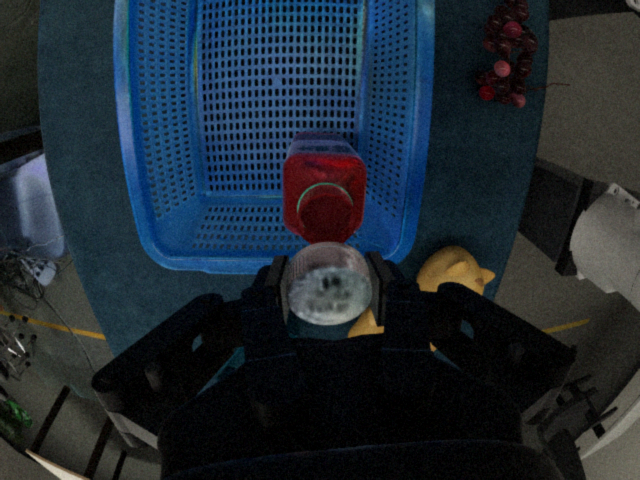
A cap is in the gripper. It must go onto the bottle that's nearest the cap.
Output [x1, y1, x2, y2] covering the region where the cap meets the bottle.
[220, 170, 390, 340]
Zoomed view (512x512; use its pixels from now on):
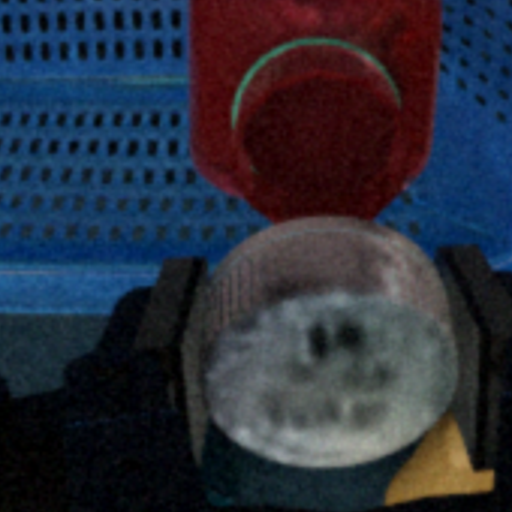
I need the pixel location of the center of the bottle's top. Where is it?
(321, 156)
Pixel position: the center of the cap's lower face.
(324, 316)
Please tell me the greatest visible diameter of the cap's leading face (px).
245
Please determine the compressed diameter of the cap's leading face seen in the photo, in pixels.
183
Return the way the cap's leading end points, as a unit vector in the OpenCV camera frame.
[-0.04, -0.57, 0.82]
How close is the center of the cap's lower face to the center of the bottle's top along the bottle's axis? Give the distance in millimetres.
33.3 mm
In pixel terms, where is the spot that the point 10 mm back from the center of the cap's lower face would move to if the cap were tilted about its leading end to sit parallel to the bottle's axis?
(327, 351)
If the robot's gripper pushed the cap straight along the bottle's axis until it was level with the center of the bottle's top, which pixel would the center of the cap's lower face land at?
(314, 221)
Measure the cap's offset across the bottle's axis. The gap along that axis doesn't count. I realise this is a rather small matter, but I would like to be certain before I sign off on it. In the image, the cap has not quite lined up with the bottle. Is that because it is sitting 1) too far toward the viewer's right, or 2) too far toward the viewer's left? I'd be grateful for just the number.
2
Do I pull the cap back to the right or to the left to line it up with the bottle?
right
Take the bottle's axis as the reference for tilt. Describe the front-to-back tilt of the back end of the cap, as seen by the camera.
Leaning away from the camera
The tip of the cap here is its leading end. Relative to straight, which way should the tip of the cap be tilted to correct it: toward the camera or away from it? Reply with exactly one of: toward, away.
away
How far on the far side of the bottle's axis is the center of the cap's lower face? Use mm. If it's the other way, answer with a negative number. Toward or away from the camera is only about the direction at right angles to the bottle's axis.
13.6
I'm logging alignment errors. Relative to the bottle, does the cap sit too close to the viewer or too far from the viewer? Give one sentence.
It sits too far from the viewer.
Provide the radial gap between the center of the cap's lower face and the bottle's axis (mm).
13.8
